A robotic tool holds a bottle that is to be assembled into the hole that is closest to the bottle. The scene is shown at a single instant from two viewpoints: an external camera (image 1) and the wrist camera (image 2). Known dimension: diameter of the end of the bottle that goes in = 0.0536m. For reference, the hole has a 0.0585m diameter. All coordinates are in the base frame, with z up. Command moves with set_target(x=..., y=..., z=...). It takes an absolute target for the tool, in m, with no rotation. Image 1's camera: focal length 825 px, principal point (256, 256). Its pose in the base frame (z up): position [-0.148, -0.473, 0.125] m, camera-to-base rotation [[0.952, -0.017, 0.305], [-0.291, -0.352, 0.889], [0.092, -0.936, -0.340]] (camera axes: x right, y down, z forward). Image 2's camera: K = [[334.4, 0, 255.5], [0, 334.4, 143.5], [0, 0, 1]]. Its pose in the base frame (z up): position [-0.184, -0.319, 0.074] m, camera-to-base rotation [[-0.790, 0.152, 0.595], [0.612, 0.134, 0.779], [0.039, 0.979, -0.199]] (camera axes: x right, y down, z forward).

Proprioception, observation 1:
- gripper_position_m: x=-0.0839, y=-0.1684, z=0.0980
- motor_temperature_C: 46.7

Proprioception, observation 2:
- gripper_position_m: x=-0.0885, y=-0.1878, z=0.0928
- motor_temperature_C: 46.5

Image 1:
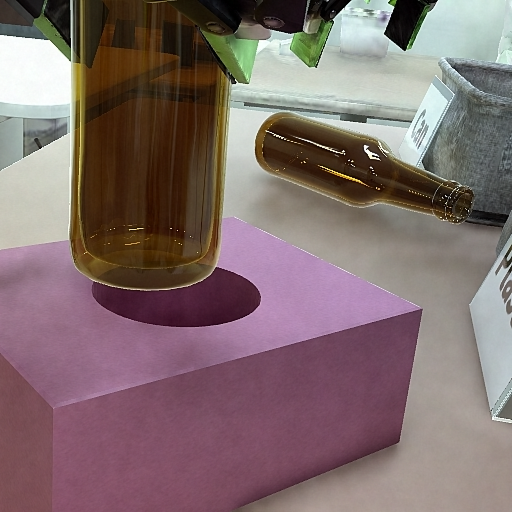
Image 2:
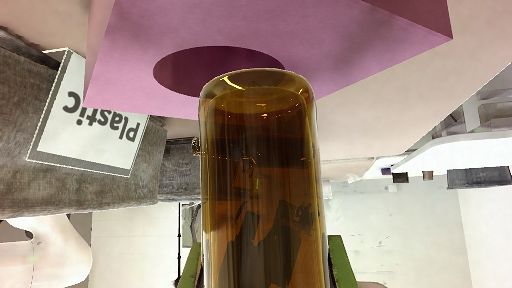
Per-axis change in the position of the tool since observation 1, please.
x=-0.0046, y=-0.0194, z=-0.0052
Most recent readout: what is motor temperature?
46.5 C
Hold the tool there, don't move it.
set_target(x=-0.0885, y=-0.1878, z=0.0928)
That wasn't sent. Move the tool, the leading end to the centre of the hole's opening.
set_target(x=-0.0795, y=-0.2018, z=0.0896)
